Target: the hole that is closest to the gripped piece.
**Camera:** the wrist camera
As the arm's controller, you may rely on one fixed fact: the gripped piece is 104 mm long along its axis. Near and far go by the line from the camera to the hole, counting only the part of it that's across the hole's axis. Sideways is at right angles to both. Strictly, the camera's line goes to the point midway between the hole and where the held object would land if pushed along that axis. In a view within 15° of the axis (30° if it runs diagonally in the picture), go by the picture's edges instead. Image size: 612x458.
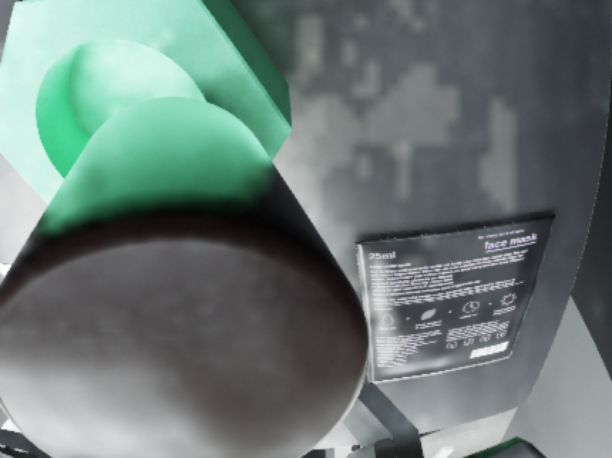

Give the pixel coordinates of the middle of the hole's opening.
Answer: (120, 134)
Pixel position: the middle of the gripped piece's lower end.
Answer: (174, 199)
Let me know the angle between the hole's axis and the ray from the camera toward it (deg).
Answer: 34
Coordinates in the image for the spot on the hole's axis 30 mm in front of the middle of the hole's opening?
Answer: (96, 171)
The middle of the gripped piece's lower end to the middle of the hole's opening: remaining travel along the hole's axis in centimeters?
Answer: 2.08 cm
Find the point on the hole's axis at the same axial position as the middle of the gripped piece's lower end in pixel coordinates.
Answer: (104, 159)
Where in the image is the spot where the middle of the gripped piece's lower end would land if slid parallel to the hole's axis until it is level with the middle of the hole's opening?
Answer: (183, 171)
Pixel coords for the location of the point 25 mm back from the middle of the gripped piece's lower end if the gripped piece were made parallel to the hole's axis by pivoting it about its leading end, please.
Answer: (160, 240)
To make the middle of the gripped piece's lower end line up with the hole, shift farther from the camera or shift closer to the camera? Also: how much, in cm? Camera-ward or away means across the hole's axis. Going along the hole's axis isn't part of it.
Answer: 0.32 cm closer
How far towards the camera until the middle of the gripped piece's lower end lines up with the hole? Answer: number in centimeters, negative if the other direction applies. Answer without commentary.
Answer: +0.32
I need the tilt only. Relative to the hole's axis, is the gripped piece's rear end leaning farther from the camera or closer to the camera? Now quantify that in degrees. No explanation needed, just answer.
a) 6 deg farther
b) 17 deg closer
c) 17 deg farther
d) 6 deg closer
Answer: b
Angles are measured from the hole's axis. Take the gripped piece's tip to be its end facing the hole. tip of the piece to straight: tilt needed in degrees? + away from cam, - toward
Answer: -17°
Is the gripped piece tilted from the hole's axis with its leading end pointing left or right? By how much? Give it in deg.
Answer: 5 deg left
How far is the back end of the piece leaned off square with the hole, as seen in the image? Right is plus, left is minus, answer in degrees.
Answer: 5°
